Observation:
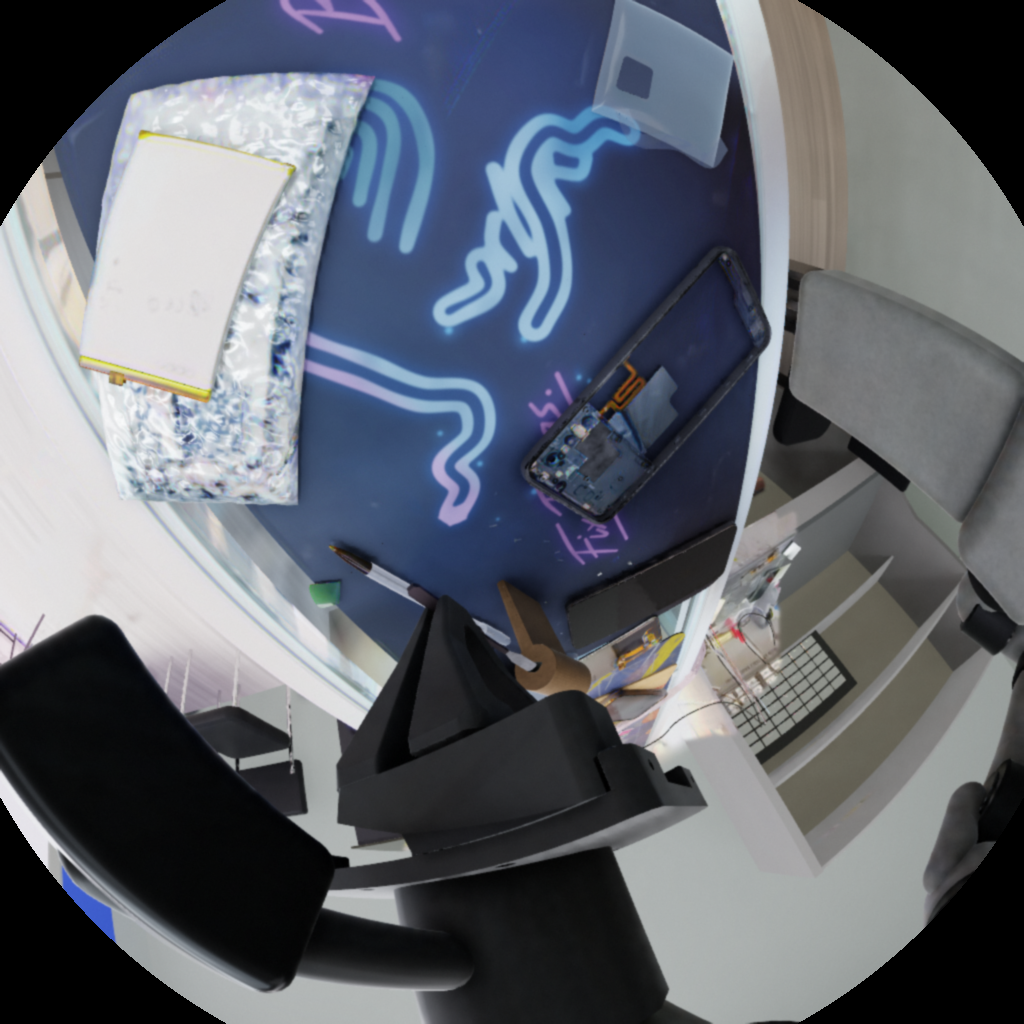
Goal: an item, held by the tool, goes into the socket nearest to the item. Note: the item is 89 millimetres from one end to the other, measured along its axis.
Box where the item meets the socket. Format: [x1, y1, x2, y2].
[480, 630, 580, 730]
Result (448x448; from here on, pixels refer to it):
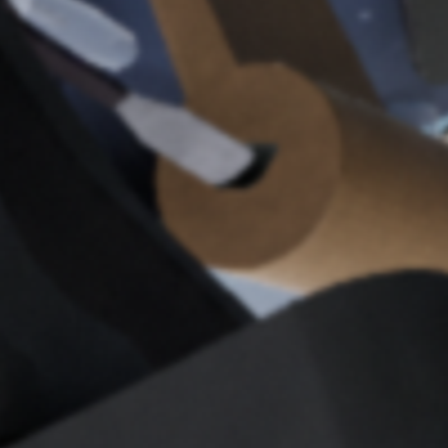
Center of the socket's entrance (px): (246, 166)
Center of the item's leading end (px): (238, 171)
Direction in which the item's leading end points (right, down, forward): [0.53, 0.59, 0.61]
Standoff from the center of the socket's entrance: 9 mm
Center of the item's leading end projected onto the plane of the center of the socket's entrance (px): (280, 187)
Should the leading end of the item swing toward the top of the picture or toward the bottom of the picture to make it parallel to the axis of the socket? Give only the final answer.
Up
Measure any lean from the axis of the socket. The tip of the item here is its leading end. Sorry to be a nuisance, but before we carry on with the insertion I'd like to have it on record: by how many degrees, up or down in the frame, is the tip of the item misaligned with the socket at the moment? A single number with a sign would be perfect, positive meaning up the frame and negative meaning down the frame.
-6°
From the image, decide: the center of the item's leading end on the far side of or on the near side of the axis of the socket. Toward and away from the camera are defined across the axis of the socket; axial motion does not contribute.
Near side
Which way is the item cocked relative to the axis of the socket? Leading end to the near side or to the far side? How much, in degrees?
Near side, 1°
